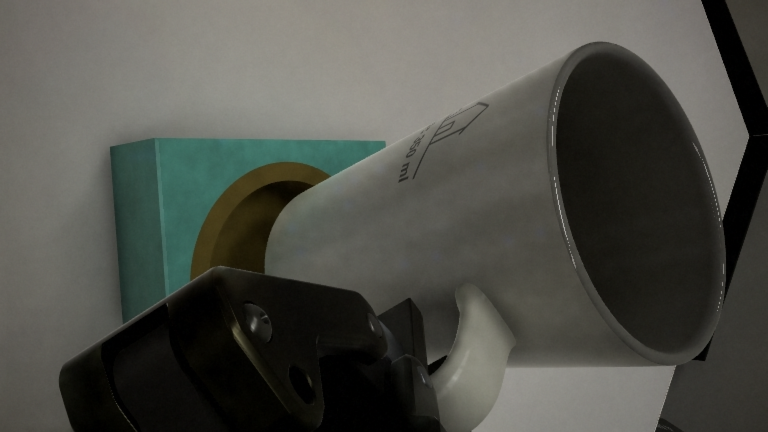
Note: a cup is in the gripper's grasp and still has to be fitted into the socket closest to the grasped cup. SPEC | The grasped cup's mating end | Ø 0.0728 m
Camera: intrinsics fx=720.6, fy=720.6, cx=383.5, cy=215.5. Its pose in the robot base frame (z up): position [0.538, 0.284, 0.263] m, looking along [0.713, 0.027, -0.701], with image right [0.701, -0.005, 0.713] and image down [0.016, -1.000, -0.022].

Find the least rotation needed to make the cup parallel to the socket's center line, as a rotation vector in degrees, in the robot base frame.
[11, 3, 0]

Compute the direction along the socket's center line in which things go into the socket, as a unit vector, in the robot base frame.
[0.00, 0.00, -1.00]

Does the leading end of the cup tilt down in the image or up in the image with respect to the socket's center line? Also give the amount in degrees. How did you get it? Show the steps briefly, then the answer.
Leading end at (341,275)
50 mm back along its center line: (434,251)
If it were straight, that would be at (442,280)
The difference has a component of 28.4 px up in the image
At about 3.01 px/mm, that's 28.4 / 3.01 = 9.4 mm
Its rear end leans asin(9.4 / 50) = 11° that way, so its leading end points down in the image
Answer: 11° down

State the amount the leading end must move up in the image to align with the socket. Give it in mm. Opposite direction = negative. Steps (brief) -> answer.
Leading end at (341,275), socket at (293,277)
Gap along the axis ≈ 22.9 mm
Pushed straight in, it lands at (303,273)
Its miss has a component of 4.7 px up in the image
Scale that way ≈ 2.5 px/mm
Offset = 4.7 / 2.5 = 1.9 mm
Answer: -1.9

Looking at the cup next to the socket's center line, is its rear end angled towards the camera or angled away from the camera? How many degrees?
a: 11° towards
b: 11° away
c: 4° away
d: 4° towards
d

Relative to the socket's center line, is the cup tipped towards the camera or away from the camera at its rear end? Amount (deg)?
4° towards

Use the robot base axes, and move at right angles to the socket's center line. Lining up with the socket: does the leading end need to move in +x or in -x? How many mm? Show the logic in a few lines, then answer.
Move down in the image ≈ 1.9 mm, along [-0.09, -1.00, 0.00]
Move away from the camera ≈ -5.0 mm, along [1.00, -0.09, 0.00]
x: 1.9 × -0.09 + -5.0 × 1.0 = -5.2 mm
Answer: 5.2 mm -x

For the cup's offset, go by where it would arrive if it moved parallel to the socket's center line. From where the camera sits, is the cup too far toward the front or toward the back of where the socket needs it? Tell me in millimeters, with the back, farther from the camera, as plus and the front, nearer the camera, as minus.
+5.0 mm

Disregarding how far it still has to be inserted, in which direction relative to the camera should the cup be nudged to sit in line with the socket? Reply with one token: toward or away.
toward
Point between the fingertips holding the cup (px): (401,352)
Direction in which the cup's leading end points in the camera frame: [-0.66, 0.22, 0.72]
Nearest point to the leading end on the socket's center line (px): (331,279)
